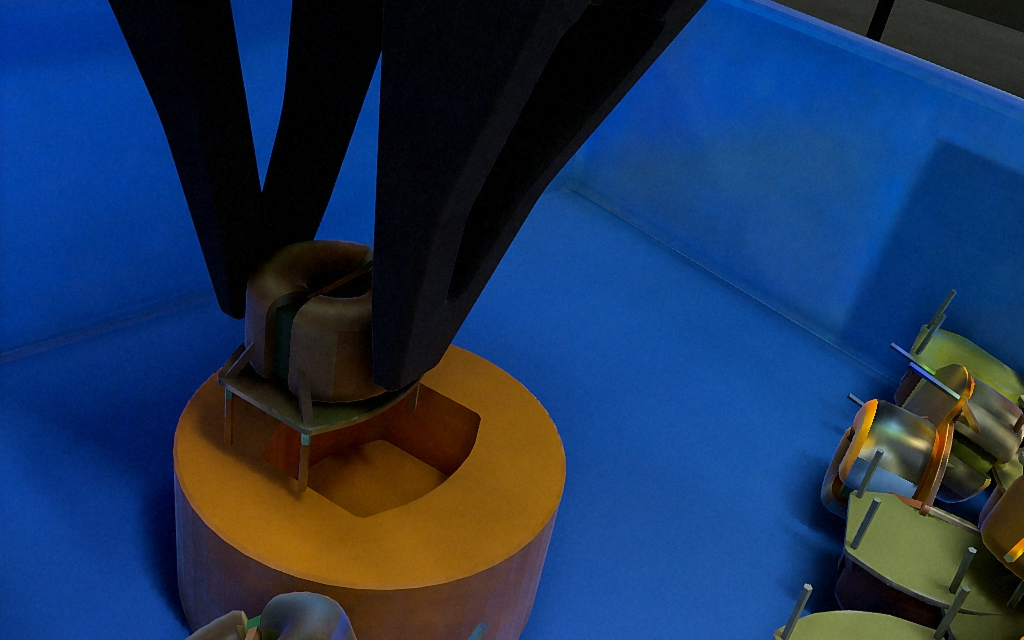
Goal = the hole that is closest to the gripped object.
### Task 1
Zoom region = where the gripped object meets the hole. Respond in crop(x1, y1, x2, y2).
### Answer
crop(40, 10, 670, 640)
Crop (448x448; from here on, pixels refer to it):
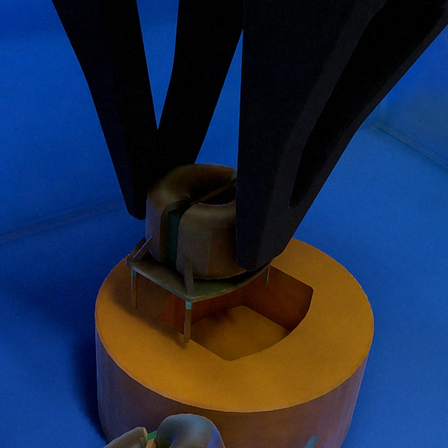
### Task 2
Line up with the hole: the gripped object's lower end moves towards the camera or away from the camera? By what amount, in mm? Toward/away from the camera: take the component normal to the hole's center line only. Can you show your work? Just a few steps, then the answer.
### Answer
Leading end at (202,295), hole at (239,302)
Gap along the axis ≈ 2.0 mm
Pushed straight in, it lands at (201,302)
Its miss has a component of 2.3 px towards the camera
Scale that way ≈ 2.74 px/mm
Offset = 2.3 / 2.74 = 0.8 mm
Final answer: Away, 0.8 mm
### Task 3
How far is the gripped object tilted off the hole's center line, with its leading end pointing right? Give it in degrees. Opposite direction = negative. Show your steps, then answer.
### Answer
Leading end at (202,295)
20 mm back along its center line: (208,224)
If it were straight, that would be at (207,225)
The difference has a component of 0.9 px right
At about 4.62 px/mm, that's 0.9 / 4.62 = 0.2 mm
Its back end leans asin(0.2 / 20) = 1° that way, so its leading end points left
Final answer: -1
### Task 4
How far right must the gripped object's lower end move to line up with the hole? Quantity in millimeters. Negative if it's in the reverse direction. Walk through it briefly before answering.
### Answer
Leading end at (202,295), hole at (239,302)
Gap along the axis ≈ 2.0 mm
Pushed straight in, it lands at (201,302)
Its miss has a component of 38.1 px left
Scale that way ≈ 4.24 px/mm
Offset = 38.1 / 4.24 = 9.0 mm
Final answer: 9.0
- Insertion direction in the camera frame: [-0.16, 0.83, 0.54]
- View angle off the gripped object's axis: 51°
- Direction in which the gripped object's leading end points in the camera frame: [-0.17, 0.84, 0.52]
